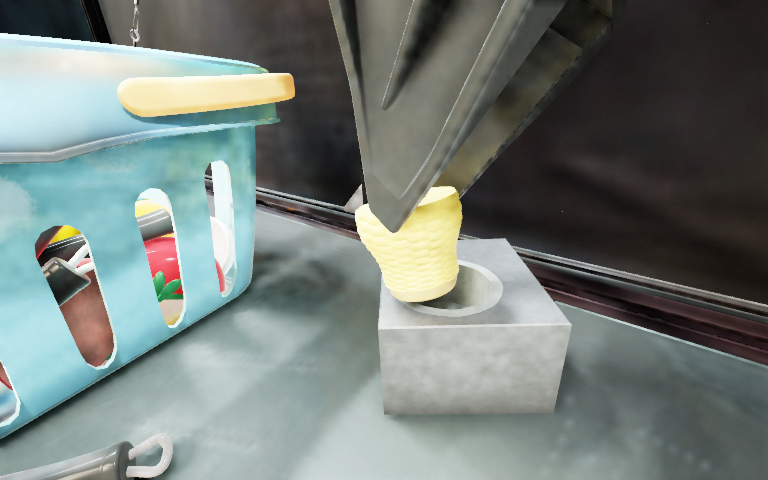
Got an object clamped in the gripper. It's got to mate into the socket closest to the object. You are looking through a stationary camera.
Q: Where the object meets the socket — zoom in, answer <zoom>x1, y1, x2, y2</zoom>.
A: <zoom>290, 160, 580, 450</zoom>
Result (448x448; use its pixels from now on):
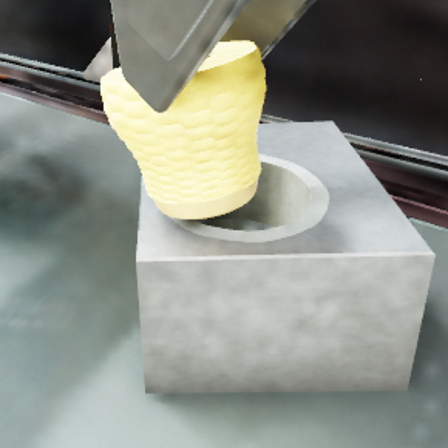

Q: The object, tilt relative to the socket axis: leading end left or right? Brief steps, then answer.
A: Leading end at (206, 196)
20 mm back along its center line: (190, 121)
If it were straight, that would be at (206, 123)
The difference has a component of 16.5 px left
At about 4.2 px/mm, that's 16.5 / 4.2 = 3.9 mm
Its top leans asin(3.9 / 20) = 11° that way, so its leading end points right
Final answer: right

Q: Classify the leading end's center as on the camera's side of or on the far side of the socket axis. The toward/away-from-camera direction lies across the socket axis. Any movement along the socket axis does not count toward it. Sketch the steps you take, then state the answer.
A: Leading end at (206, 196), socket at (238, 190)
Gap along the axis ≈ 4.0 mm
Pushed straight in, it lands at (206, 209)
Its miss has a component of 20.7 px towards the camera
Scale that way ≈ 2.02 px/mm
Offset = 20.7 / 2.02 = 10.2 mm
Final answer: camera's side

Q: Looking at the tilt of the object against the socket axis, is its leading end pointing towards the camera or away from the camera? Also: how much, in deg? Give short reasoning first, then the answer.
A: If it were straight, the object would be seen about 59° from end-on
It's seen about 66° from end-on
Its top leans 66 - 59 = 7° away from the camera, so its leading end points towards the camera
Final answer: towards, 7°
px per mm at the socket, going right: 3.8
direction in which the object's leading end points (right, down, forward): [0.23, 0.94, 0.26]
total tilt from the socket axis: 13°
